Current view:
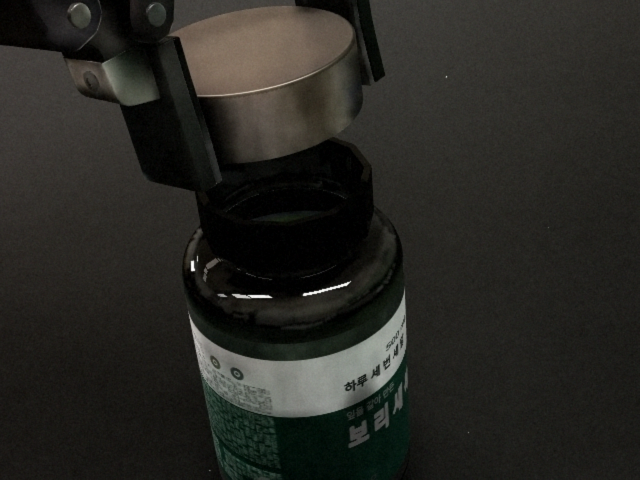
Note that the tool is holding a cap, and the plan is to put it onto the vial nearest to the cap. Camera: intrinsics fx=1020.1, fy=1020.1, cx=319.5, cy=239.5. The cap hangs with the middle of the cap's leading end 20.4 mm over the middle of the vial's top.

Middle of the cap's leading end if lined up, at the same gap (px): x=275, y=108
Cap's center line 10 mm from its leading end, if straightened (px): x=254, y=76
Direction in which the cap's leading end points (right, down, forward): [0.14, 0.83, 0.54]
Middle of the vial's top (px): x=282, y=175
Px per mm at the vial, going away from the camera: 2.0
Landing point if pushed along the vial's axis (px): x=267, y=178
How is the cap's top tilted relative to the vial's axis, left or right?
Left
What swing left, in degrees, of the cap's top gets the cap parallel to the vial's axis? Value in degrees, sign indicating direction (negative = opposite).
-3.6
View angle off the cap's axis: 64.9°
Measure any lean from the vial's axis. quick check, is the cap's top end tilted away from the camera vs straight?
yes
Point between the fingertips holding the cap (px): x=273, y=140
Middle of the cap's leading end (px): x=259, y=111
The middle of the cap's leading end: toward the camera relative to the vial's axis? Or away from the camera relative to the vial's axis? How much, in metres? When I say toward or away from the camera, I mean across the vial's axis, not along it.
Toward, 0.0008 m
